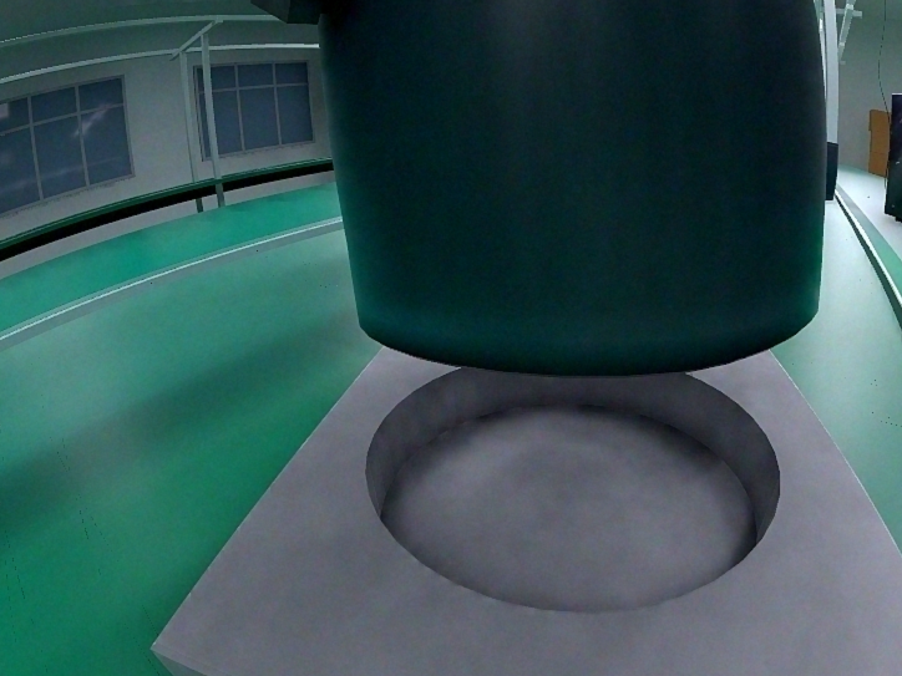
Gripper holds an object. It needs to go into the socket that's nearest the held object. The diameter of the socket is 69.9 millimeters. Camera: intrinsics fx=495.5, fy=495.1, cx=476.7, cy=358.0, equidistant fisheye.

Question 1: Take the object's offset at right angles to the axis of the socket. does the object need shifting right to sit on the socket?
no

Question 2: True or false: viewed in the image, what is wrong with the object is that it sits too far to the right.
True

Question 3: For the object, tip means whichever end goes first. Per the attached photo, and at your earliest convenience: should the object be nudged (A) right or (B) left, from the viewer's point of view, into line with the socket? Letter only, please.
B

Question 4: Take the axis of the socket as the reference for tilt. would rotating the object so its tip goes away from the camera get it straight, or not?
yes

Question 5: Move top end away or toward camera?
toward

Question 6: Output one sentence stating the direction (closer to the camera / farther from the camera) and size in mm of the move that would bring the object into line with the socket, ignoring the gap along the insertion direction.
Move it 4.2 mm closer to the camera.

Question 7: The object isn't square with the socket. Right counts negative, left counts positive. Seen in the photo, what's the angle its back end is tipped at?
4°

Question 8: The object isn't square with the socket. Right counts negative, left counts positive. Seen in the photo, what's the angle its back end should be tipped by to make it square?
-4°

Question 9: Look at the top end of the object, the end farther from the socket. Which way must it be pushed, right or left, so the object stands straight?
Right
